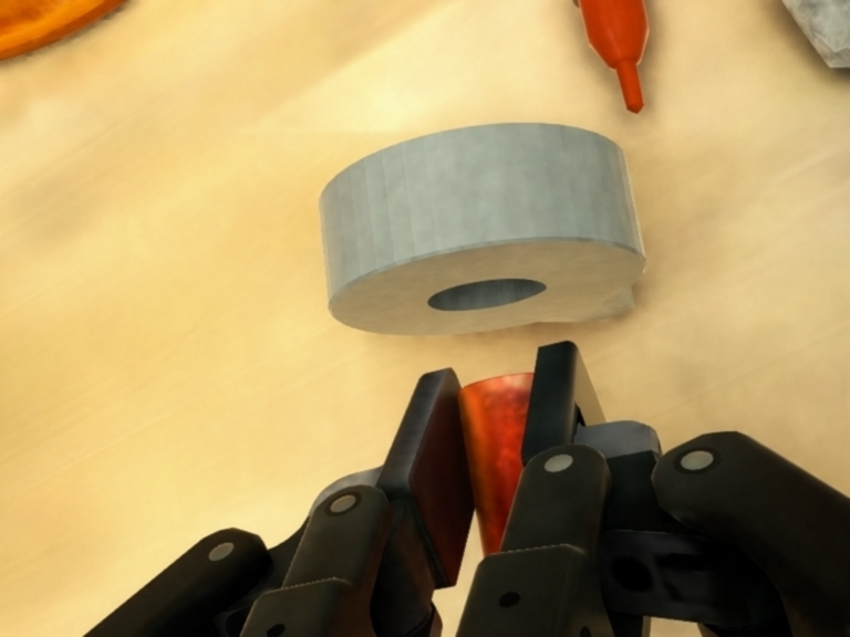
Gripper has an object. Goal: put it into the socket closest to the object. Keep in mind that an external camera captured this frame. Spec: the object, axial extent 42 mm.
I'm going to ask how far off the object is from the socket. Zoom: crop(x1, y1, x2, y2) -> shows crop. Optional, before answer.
crop(360, 200, 650, 490)
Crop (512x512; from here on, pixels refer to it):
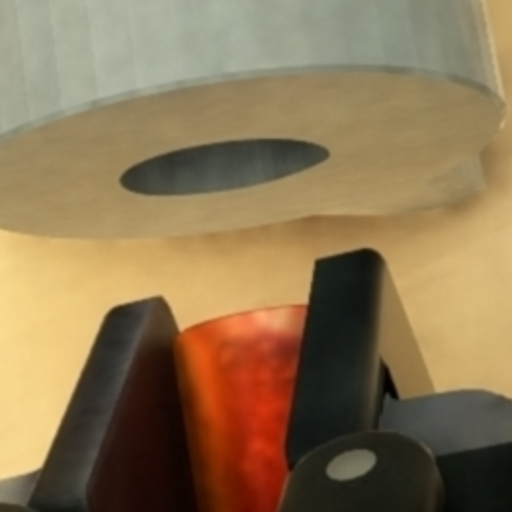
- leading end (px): (266, 323)
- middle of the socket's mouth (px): (224, 168)
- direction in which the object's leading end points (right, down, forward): [-0.14, -0.96, 0.26]
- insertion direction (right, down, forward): [-0.12, -0.96, 0.25]
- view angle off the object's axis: 80°
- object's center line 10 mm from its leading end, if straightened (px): (280, 418)
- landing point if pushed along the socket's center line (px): (238, 133)

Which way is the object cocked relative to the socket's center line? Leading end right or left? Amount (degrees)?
1° left

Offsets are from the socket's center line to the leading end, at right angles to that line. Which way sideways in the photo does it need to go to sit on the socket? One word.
left

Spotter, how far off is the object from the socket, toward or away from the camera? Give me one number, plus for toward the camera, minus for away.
+13.2 mm

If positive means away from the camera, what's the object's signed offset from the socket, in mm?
-13.2 mm

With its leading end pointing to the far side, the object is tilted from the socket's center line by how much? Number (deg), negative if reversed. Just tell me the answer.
1

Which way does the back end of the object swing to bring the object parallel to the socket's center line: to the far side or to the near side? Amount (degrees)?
1° to the far side
